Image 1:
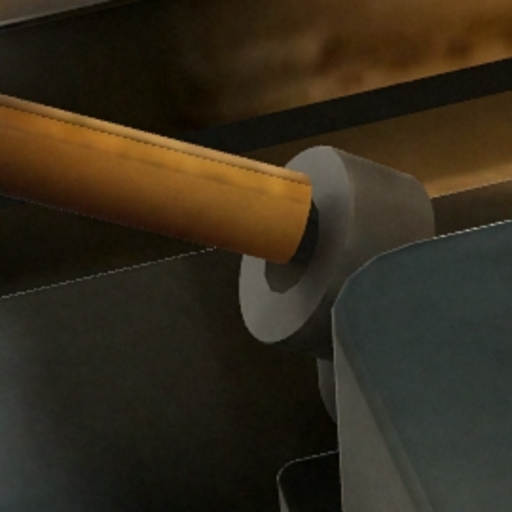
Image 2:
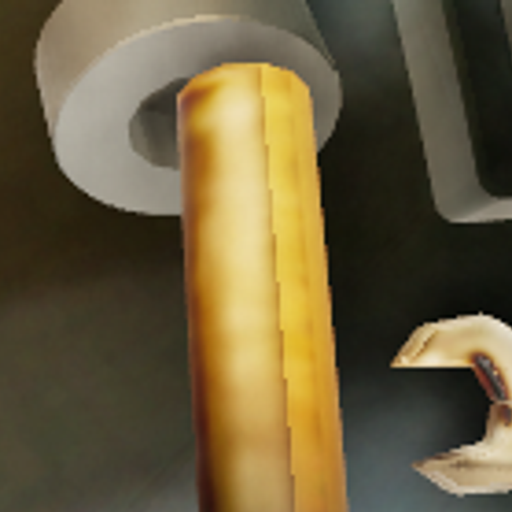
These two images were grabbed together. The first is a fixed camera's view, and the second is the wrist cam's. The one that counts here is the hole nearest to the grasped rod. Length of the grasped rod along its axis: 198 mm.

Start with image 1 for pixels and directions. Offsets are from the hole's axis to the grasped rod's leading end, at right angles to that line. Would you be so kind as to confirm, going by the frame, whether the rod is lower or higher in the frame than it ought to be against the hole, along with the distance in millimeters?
Higher, 3 mm
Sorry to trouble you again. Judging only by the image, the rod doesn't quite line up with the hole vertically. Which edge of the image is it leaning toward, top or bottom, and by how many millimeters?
Top, 3 mm
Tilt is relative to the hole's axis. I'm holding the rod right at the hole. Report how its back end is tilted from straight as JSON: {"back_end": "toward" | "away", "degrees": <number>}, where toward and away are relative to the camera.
{"back_end": "away", "degrees": 12}
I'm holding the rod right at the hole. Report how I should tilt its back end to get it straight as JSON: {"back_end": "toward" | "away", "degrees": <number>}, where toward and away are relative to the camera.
{"back_end": "toward", "degrees": 12}
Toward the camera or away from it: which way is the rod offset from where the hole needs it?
Toward
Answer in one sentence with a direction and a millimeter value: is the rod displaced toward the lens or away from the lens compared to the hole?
It is displaced 6 mm toward the lens.
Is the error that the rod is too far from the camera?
No
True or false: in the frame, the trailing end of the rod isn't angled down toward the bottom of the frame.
False
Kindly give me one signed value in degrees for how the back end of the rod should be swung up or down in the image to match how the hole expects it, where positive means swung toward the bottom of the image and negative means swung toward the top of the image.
-3°
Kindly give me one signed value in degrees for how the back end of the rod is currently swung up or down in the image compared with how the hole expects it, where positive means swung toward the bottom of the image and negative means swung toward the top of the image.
+3°
